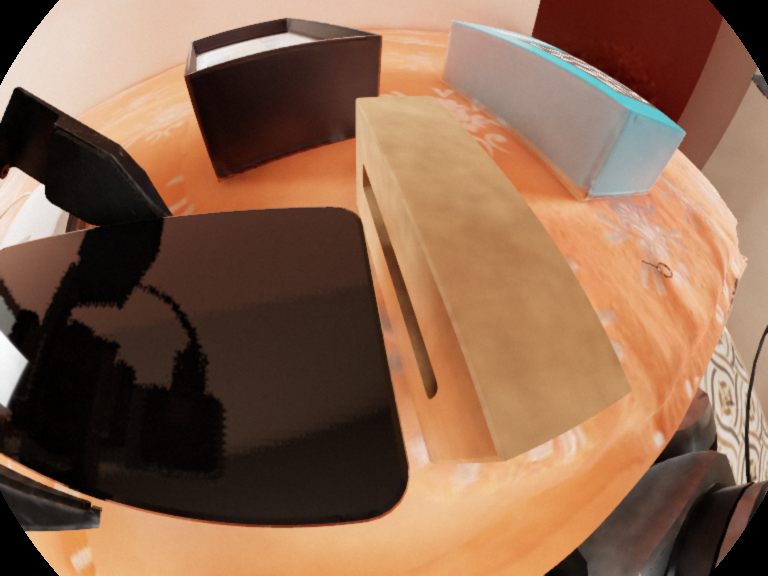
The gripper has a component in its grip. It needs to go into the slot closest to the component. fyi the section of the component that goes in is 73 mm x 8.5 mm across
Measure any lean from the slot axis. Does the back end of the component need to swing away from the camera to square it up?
Yes

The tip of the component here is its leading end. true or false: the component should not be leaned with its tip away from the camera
true

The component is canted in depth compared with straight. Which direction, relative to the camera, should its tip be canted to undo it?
Toward the camera

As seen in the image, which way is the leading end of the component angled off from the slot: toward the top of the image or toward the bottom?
bottom

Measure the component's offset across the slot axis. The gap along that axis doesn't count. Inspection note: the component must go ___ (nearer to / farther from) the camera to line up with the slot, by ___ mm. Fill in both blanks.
Farther from, 17.8 mm

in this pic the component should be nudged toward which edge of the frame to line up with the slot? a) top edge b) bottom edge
a
